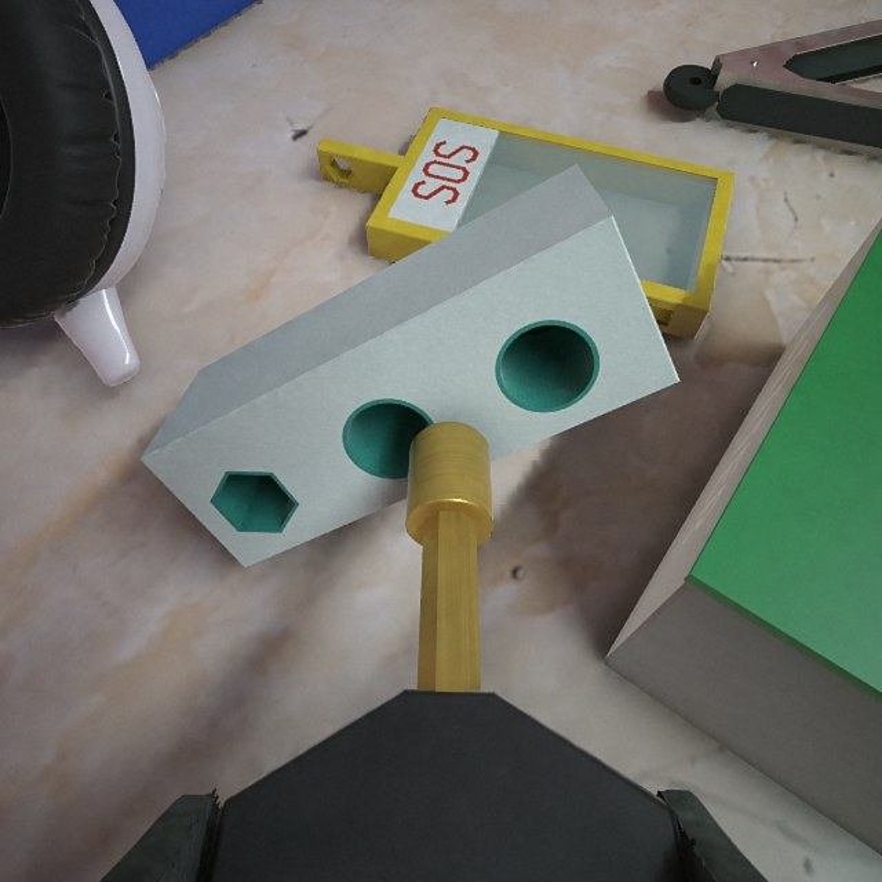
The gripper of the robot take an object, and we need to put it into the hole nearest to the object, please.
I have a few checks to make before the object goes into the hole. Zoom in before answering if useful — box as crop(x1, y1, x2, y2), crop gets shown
crop(240, 340, 630, 730)
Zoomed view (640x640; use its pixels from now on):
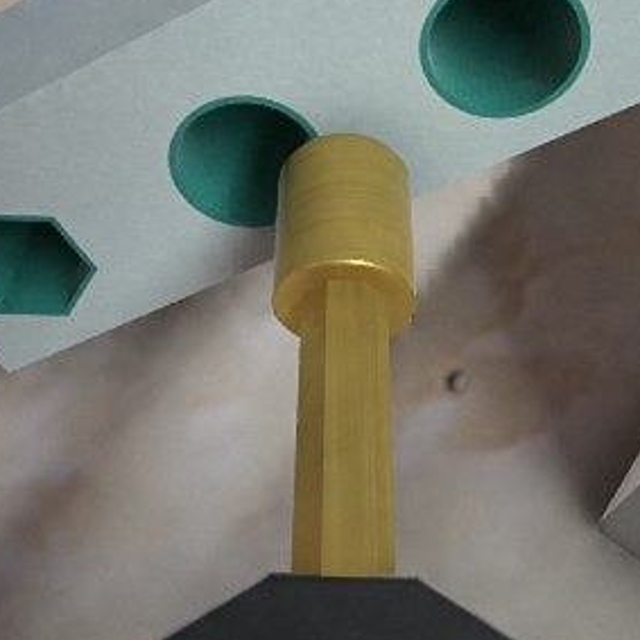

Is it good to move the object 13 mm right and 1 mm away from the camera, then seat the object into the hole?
Not yet. That move goes the wrong way. Swing the object's tail end 12 degrees toward the camera, pivoting on its leading end. Shift the object 13 mm left and 1 mm away from the camera. Then slide it straight in.
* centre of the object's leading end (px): [344, 171]
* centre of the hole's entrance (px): [247, 164]
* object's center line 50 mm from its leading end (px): [342, 533]
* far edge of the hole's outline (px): [244, 221]
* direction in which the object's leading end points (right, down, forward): [0.01, -0.72, 0.70]
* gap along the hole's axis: 2 mm
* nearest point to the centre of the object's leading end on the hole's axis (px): [246, 172]
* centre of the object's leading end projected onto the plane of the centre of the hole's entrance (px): [345, 163]
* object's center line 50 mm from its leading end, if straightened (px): [341, 471]
